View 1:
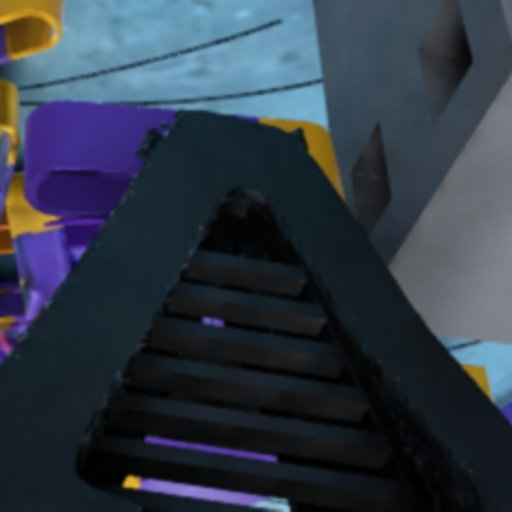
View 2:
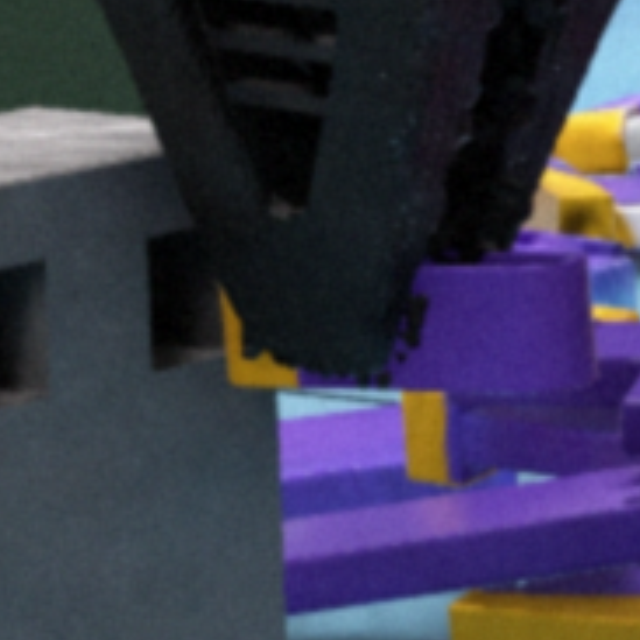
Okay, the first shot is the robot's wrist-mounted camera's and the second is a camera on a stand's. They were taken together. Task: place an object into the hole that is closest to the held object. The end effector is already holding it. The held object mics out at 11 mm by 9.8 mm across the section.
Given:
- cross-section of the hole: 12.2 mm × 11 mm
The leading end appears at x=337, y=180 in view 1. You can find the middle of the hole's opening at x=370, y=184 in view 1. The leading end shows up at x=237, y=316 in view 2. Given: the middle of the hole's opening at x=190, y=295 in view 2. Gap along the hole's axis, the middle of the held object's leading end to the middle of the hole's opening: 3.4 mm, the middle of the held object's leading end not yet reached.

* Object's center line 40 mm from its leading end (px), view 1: x=26, y=154
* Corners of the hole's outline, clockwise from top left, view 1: x=379, y=120, x=391, y=197, x=361, y=249, x=350, y=172
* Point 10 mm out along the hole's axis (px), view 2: x=274, y=305
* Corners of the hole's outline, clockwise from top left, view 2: x=146, y=237, x=229, y=219, x=234, y=353, x=151, y=372
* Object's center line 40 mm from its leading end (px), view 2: x=578, y=324
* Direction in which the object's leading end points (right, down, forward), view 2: [-0.77, 0.01, 0.64]
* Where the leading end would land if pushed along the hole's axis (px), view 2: x=209, y=312
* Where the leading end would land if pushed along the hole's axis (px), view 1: x=362, y=183
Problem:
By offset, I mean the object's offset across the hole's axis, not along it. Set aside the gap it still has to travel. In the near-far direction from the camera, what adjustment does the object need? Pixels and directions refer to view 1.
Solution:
Move it nearer the camera.
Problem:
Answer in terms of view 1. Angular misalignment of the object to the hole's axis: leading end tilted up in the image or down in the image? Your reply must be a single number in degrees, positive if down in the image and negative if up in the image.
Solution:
-3.0
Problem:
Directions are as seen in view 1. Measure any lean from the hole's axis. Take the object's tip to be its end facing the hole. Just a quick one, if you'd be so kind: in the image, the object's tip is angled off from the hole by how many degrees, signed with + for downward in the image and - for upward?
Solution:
-3.0°
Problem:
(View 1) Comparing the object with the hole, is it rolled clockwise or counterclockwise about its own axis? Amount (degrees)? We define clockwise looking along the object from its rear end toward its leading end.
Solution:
Counterclockwise, 0.9 deg
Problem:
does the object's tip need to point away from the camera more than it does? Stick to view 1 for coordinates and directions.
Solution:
no
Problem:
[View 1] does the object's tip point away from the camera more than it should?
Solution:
yes
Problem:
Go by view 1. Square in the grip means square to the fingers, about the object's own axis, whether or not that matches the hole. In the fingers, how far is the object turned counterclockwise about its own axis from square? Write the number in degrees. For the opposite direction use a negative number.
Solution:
-0.1
